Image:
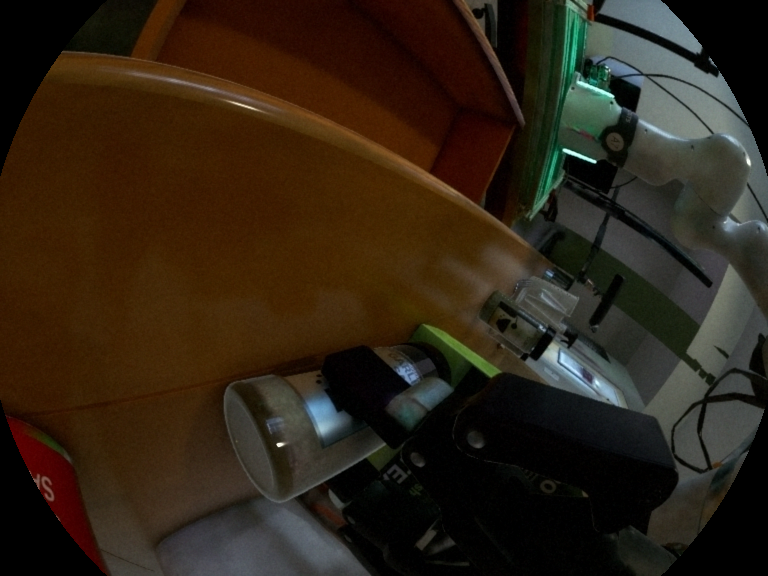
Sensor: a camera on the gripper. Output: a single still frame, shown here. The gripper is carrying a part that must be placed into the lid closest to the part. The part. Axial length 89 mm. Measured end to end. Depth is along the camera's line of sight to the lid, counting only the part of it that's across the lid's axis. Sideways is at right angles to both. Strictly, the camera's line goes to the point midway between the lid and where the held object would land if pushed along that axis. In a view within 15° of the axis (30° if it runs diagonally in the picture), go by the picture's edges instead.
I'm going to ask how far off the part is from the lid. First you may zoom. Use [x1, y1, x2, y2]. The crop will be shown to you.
[160, 210, 500, 550]
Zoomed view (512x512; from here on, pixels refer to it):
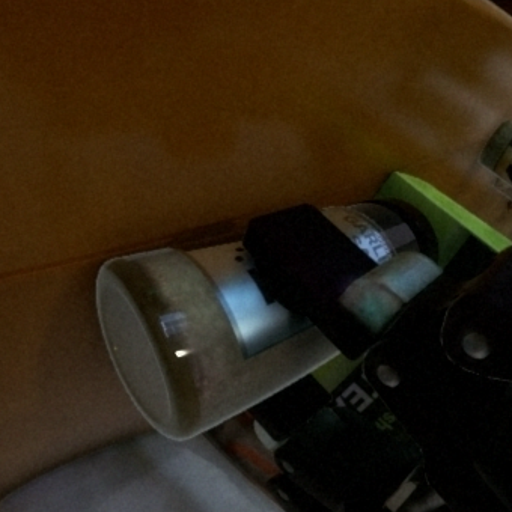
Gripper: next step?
Swing the part's rear end 6.3° nearer to the camera, pivoting on its leading end. Move the part 9.0 mm further from the camera. Then guide it straight in.
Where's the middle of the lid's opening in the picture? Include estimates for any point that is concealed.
(375, 255)
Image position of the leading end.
(372, 257)
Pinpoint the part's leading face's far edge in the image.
(335, 274)
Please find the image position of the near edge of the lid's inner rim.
(419, 234)
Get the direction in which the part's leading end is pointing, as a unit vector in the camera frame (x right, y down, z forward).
[0.63, -0.02, 0.77]
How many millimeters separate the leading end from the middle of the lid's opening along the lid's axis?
16.6 mm
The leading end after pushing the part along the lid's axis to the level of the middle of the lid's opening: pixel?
(393, 247)
